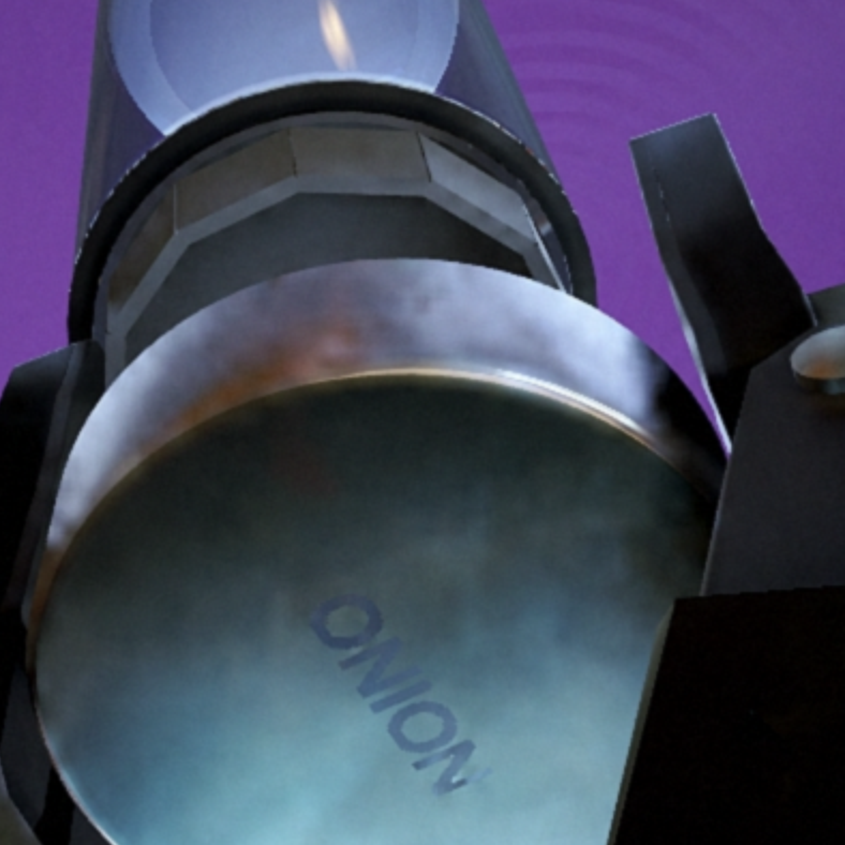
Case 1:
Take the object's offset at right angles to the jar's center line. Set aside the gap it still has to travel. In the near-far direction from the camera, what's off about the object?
It's too near the camera.
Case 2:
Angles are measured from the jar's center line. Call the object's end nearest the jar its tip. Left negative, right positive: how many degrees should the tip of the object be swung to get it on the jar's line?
-5°
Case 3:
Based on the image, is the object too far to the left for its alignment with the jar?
No
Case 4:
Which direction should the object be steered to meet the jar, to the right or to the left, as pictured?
It should be steered to the left.
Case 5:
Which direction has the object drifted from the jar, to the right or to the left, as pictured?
It has drifted to the right.
